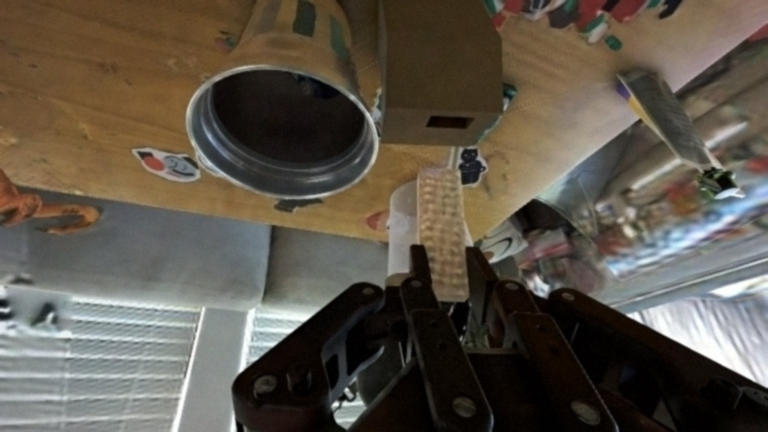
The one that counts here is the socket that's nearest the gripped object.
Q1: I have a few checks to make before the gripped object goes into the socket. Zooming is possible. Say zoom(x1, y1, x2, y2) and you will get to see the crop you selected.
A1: zoom(330, 70, 640, 380)
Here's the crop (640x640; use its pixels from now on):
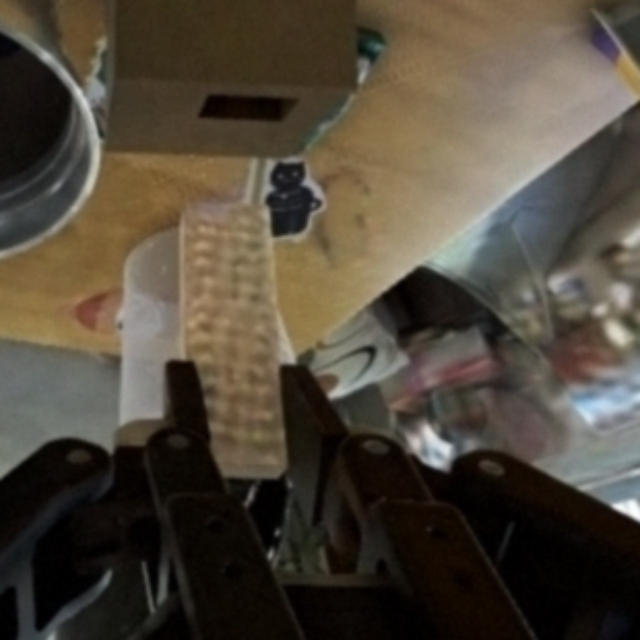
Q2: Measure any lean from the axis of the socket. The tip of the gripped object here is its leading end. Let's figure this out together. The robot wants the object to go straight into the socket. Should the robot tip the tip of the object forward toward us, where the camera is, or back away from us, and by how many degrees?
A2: Forward toward us, 19.6 degrees.
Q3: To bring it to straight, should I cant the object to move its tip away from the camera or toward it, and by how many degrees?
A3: Tip toward the camera, 19.6°
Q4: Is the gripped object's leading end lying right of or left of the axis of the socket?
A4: left
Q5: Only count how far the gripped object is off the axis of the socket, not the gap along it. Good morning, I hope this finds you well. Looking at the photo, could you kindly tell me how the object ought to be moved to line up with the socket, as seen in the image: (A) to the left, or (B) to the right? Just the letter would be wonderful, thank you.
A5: B
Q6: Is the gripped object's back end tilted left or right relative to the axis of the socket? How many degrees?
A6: 2.5° right
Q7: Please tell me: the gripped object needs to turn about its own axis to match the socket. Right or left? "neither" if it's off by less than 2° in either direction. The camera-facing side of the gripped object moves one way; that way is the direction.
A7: right
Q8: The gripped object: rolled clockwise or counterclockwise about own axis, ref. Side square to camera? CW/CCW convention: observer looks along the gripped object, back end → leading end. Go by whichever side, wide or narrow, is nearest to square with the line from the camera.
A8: clockwise
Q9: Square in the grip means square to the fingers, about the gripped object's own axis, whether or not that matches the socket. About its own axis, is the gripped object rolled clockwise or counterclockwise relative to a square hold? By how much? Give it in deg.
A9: 1.2° counterclockwise
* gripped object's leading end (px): (222, 216)
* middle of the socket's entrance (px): (246, 108)
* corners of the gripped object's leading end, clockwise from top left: (183, 201), (269, 203), (259, 231), (179, 229)
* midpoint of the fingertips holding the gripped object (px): (231, 397)
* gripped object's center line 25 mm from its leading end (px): (226, 292)
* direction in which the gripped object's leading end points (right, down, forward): [0.04, -0.89, 0.45]
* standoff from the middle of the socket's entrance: 32.8 mm
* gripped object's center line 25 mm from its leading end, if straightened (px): (222, 300)
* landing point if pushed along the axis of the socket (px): (222, 110)
